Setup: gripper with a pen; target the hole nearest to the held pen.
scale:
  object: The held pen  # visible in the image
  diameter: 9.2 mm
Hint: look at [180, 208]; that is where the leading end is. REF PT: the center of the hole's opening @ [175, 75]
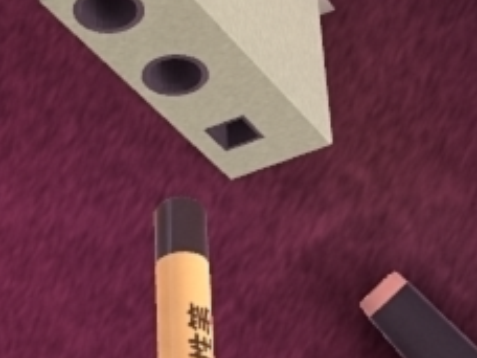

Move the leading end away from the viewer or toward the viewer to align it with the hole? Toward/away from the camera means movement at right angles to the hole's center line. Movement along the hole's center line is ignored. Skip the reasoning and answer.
Away
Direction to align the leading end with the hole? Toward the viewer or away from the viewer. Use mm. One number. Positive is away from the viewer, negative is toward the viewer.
4.1
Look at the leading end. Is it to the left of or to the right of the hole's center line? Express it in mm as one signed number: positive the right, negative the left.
0.1
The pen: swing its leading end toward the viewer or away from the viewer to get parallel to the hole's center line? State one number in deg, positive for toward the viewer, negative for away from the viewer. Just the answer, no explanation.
2
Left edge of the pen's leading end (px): [154, 209]
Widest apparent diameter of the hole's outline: 54 px
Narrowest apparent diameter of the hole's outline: 33 px
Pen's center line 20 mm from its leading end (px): [183, 306]
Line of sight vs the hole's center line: 52°
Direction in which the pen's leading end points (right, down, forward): [-0.02, -0.81, 0.58]
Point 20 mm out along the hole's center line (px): [177, 161]
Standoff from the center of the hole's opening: 32.8 mm
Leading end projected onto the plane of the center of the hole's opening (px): [175, 62]
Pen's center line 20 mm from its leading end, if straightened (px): [183, 308]
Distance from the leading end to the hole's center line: 4.1 mm
